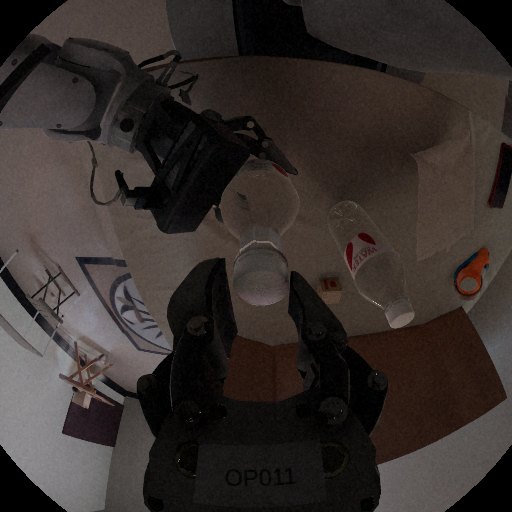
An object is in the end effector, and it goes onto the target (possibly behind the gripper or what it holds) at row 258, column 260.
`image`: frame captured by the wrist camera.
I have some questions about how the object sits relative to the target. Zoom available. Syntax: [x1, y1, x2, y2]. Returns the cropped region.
[220, 200, 320, 300]
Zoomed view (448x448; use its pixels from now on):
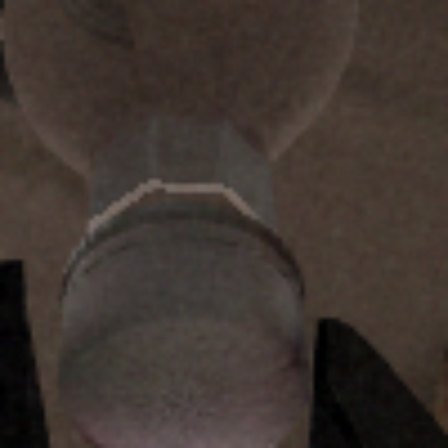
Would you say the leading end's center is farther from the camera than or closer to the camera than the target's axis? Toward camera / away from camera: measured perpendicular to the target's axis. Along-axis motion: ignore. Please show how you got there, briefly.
Leading end at (182,297), target at (179,260)
Gap along the axis ≈ 2.1 mm
Pushed straight on, it lands at (182,287)
Its miss has a component of 27.0 px farther from the camera
Scale that way ≈ 5.51 px/mm
Offset = 27.0 / 5.51 = 4.9 mm
Answer: farther
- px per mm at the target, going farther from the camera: 5.6
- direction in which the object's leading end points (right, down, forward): [0.01, -0.66, 0.75]
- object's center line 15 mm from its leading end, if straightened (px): (182,376)
